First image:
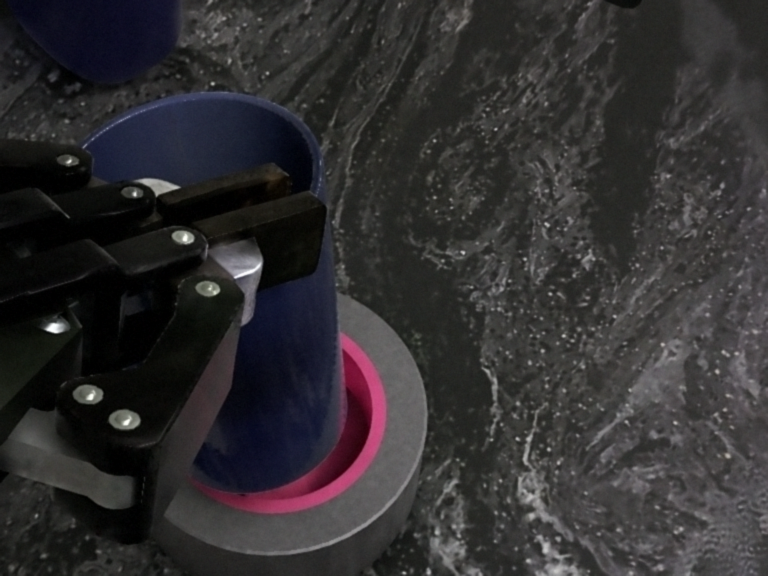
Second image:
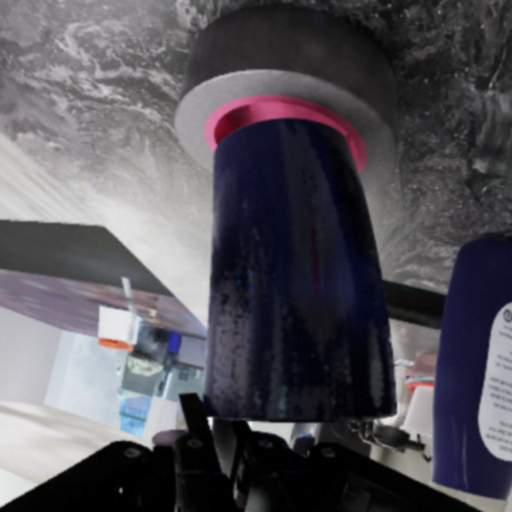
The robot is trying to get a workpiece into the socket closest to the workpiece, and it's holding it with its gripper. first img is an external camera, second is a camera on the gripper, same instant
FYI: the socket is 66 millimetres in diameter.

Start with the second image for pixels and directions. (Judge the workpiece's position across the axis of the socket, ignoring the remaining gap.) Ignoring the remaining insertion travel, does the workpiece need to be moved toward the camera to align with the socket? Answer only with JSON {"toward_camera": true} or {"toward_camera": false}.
{"toward_camera": false}

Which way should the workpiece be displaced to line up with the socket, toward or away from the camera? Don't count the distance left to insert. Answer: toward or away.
away

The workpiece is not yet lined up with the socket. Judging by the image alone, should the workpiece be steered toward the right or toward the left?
Toward the right

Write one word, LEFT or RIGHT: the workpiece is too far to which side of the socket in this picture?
LEFT

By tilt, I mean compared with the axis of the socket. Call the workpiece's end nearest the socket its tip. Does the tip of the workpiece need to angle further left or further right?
Further right
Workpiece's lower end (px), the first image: x=257, y=419
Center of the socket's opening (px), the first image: x=274, y=409
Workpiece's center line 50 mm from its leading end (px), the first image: x=226, y=320
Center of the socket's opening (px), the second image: x=285, y=147
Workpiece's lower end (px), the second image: x=282, y=153
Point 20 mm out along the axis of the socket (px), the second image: x=280, y=185
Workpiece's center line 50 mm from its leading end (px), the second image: x=295, y=266
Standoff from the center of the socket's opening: 9.9 mm
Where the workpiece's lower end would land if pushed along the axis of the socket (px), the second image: x=284, y=135
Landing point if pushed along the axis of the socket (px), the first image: x=258, y=433

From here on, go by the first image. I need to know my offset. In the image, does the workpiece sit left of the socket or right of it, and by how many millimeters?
Left of it, 5.9 mm

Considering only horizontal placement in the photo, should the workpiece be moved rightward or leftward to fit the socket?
It should be moved rightward.
